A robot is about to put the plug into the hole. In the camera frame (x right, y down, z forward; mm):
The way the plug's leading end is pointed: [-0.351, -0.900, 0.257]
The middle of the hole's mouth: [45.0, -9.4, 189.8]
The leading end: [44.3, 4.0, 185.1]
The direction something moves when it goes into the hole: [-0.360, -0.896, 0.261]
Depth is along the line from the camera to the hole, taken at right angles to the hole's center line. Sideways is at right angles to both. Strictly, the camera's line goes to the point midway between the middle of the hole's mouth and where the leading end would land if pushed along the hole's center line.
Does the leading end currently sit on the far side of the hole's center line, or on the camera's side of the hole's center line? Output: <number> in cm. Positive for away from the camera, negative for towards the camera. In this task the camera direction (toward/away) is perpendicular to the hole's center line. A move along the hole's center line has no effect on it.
-0.3

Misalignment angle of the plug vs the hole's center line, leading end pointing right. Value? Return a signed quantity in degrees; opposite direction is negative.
1

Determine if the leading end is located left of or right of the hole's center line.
Left
